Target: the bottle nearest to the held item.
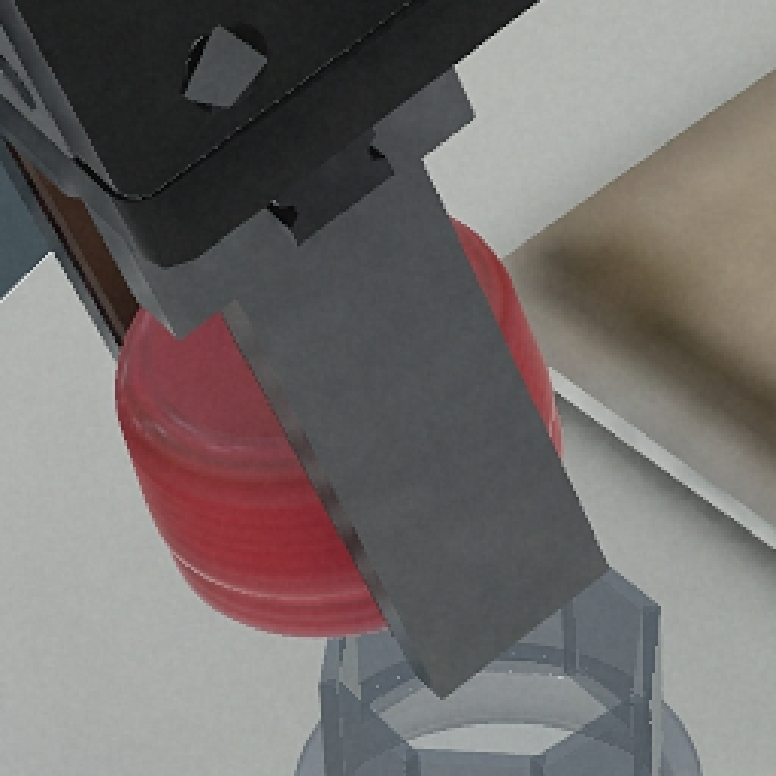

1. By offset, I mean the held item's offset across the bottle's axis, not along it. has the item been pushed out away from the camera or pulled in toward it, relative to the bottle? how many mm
pushed out away from the camera, 12 mm
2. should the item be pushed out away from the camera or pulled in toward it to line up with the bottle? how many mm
pulled in toward the camera, 12 mm
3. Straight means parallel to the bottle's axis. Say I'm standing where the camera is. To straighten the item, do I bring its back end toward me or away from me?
Away
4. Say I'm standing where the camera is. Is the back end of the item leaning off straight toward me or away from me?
Toward
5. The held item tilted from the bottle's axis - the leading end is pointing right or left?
Right
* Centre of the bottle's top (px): [490, 646]
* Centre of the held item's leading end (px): [365, 486]
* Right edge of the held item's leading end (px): [565, 444]
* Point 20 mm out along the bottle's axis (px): [481, 453]
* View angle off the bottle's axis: 45 degrees
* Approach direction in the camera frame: [0.06, 0.78, 0.62]
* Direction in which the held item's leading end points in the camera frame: [0.27, 0.73, 0.62]
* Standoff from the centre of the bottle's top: 6 mm
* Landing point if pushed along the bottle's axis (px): [369, 544]
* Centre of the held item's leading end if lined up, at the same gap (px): [487, 588]
